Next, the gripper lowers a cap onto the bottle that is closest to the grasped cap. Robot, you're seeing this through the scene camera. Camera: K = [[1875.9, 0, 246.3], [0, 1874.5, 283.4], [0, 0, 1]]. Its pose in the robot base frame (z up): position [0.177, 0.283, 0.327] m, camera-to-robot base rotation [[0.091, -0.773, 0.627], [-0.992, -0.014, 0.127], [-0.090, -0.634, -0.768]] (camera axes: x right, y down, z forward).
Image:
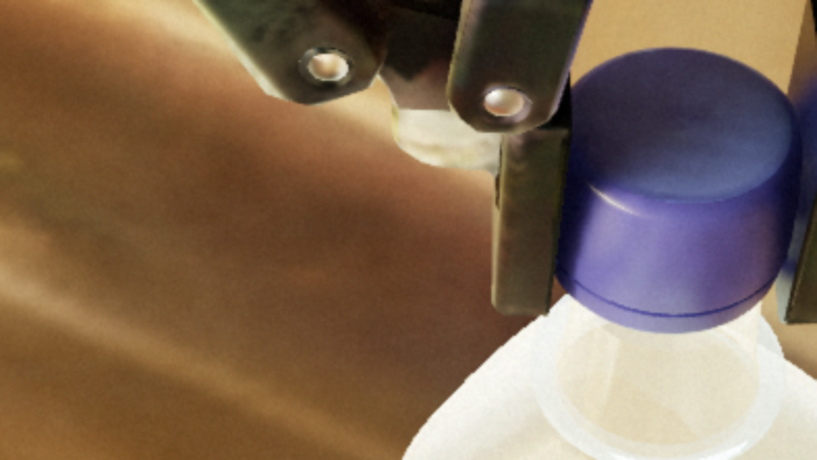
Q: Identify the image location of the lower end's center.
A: [660, 246]

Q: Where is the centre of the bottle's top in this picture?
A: [668, 277]

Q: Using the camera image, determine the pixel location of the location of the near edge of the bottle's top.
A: [659, 350]

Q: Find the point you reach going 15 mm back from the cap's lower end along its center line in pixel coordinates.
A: [673, 164]

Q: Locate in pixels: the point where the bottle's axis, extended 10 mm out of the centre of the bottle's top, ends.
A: [674, 225]

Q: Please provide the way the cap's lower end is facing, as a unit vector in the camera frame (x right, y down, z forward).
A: [0.07, 0.64, 0.77]

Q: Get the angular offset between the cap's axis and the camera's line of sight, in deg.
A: 41

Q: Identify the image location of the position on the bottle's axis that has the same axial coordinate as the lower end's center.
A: [669, 264]

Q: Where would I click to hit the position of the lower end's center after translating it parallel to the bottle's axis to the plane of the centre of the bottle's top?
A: [659, 260]

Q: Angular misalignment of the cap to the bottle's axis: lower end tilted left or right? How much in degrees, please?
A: 1° left

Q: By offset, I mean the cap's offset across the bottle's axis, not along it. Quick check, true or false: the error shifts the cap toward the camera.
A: False

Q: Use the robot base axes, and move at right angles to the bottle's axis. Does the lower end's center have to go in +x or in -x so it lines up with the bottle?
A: -x

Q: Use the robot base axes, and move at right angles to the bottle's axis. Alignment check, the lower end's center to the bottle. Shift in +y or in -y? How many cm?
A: 0.10 cm -y

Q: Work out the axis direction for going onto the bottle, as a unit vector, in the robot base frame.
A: [0.00, 0.00, -1.00]

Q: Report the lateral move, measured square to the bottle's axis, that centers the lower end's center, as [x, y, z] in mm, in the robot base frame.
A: [-2.9, -1.0, 0.0]
